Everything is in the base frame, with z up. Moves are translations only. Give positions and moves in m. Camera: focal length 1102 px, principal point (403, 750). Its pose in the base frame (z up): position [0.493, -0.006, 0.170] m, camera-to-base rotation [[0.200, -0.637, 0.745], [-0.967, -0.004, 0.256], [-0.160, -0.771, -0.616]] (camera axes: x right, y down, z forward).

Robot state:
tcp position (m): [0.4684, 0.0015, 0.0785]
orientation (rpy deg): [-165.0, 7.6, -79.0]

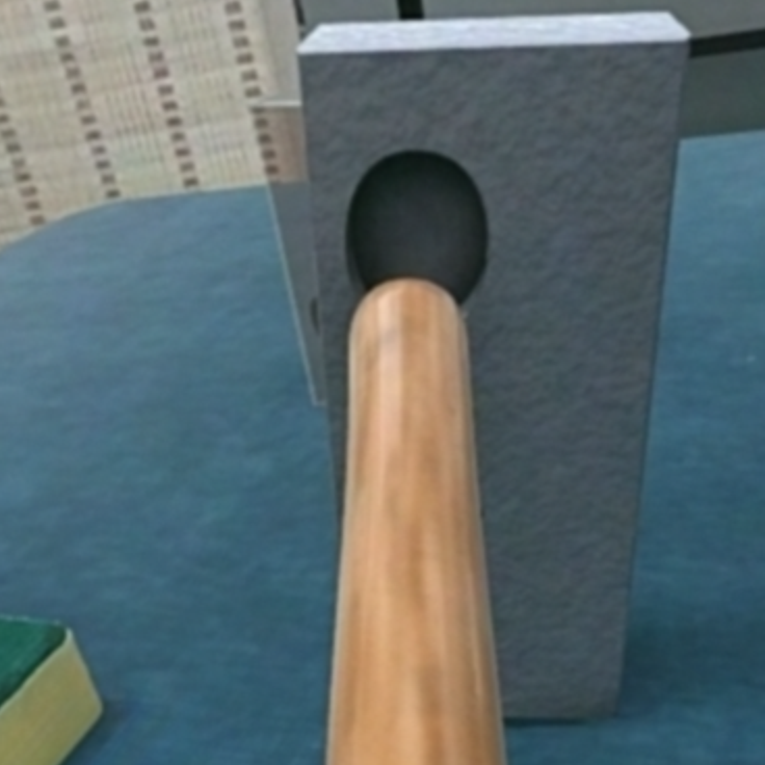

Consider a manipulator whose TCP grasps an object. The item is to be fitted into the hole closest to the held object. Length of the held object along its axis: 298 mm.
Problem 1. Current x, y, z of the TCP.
[0.4684, 0.0015, 0.0785]
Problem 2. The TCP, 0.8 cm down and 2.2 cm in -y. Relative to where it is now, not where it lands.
[0.0000, -0.0220, -0.0080]
